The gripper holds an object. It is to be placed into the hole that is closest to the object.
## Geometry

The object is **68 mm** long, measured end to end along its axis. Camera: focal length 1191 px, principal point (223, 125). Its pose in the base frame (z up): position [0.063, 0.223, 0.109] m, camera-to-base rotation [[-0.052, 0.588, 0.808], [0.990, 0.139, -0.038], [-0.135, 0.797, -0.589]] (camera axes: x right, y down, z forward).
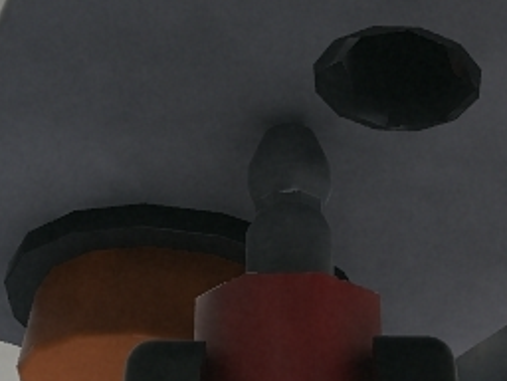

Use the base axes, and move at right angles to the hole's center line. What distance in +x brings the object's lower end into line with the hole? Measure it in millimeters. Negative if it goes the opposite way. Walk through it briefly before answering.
Move right ≈ 9.5 mm, along [-0.07, 1.00, 0.00]
Move away from the camera ≈ -8.3 mm, along [1.00, 0.07, 0.00]
x: 9.5 × -0.07 + -8.3 × 1.0 = -9.0 mm
Answer: -9.0

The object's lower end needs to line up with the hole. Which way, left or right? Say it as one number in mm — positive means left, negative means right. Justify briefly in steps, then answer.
Leading end at (289, 134), hole at (396, 81)
Gap along the axis ≈ 1.1 mm
Pushed straight in, it lands at (290, 125)
Its miss has a component of 101.4 px left
Scale that way ≈ 10.64 px/mm
Offset = 101.4 / 10.64 = 9.5 mm
Answer: -9.5

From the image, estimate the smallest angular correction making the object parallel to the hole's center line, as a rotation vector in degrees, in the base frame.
[6, -5, 0]

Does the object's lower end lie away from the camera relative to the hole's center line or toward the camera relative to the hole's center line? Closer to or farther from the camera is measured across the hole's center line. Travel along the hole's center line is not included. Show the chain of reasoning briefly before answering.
Leading end at (289, 134), hole at (396, 81)
Gap along the axis ≈ 1.1 mm
Pushed straight in, it lands at (290, 125)
Its miss has a component of 53.8 px away from the camera
Scale that way ≈ 6.51 px/mm
Offset = 53.8 / 6.51 = 8.3 mm
Answer: Away

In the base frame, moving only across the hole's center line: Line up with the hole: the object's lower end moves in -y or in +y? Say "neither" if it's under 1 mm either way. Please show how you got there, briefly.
Move right ≈ 9.5 mm, along [-0.07, 1.00, 0.00]
Move away from the camera ≈ -8.3 mm, along [1.00, 0.07, 0.00]
y: 9.5 × 1.0 + -8.3 × 0.07 = 8.9 mm
Answer: +y

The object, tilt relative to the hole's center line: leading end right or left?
Left

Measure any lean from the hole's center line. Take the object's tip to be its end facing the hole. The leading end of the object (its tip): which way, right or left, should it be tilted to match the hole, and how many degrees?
Right, 6°

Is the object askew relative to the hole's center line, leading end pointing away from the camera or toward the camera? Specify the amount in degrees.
Toward, 5°

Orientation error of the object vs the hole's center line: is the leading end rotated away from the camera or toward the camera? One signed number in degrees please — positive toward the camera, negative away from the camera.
5

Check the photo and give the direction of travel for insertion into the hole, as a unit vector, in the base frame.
[0.00, 0.00, -1.00]

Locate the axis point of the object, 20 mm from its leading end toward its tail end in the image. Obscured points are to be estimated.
(289, 329)

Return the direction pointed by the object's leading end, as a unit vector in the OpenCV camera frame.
[0.03, -0.85, 0.52]
